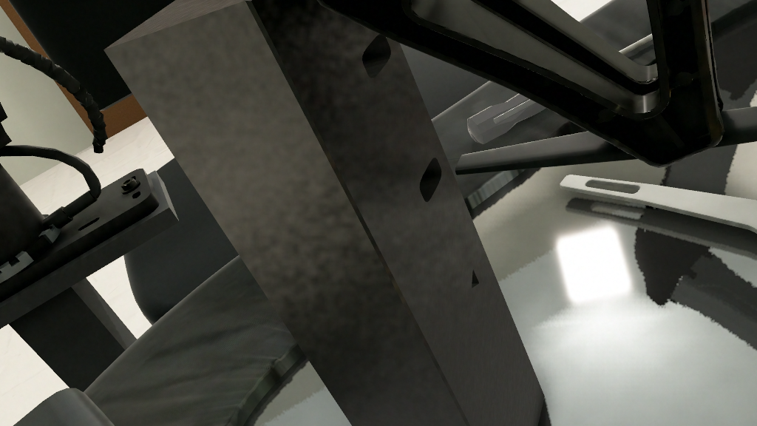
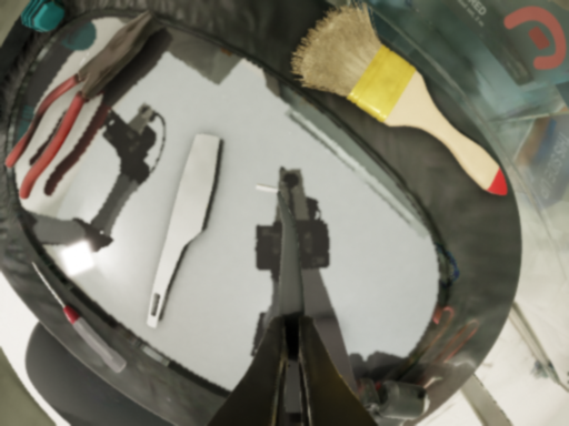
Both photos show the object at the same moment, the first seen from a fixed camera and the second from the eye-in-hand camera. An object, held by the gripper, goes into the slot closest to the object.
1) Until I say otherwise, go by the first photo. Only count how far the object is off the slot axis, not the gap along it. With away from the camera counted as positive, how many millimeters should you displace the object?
-3.4 mm
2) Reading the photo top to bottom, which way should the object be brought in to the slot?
Toward the bottom
